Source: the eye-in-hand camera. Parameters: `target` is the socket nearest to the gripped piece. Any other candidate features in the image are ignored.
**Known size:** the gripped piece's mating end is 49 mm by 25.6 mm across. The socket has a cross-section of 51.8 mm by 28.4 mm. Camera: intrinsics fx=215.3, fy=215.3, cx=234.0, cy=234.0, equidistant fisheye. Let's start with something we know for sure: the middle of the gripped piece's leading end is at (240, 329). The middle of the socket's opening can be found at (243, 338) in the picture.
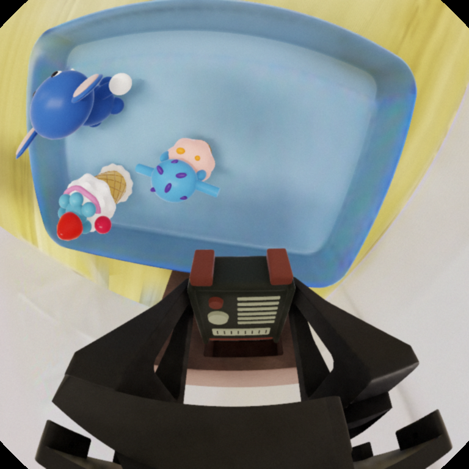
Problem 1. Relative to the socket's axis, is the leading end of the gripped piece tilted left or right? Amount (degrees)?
3° left
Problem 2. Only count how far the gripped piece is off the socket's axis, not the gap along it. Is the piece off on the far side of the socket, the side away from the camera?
Yes
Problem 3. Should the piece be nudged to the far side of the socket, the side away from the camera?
No
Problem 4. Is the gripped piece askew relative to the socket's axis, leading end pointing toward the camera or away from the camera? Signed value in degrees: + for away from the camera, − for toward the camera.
4
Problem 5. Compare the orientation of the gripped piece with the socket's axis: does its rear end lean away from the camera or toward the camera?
Toward
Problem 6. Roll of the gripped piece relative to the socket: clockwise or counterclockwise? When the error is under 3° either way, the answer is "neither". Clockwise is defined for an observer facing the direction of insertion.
neither
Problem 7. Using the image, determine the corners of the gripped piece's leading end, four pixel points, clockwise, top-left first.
(206, 314), (273, 312), (277, 343), (203, 344)
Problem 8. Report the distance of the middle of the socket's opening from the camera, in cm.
15.1 cm
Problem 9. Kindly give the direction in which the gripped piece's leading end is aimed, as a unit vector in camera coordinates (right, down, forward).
[0.02, 0.80, 0.59]
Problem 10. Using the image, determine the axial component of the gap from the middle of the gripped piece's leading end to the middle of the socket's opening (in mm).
4.0
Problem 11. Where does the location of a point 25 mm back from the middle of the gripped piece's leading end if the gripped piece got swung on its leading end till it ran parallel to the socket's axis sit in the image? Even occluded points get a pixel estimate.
(238, 307)
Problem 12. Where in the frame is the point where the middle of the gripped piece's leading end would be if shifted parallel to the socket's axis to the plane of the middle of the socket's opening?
(241, 332)
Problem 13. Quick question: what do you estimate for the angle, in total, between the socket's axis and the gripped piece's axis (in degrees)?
5
